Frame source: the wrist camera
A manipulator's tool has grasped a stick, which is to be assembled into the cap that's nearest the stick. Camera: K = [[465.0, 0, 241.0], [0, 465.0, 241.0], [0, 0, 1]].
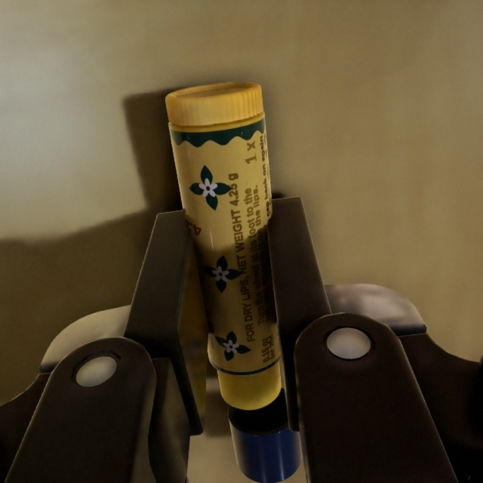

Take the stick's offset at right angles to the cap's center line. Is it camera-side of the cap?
No.
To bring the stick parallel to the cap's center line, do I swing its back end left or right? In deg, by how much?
Left, 1 degree
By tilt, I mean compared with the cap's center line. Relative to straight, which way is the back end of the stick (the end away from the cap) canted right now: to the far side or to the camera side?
Camera side
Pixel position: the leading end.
(251, 391)
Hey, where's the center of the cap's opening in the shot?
(263, 408)
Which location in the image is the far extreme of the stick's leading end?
(249, 371)
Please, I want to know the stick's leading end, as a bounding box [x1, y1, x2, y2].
[221, 371, 281, 414]
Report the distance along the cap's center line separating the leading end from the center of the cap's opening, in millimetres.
4 mm
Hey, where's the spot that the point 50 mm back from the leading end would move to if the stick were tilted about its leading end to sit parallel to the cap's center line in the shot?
(220, 173)
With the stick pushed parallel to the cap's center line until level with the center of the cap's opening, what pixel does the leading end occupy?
(253, 405)
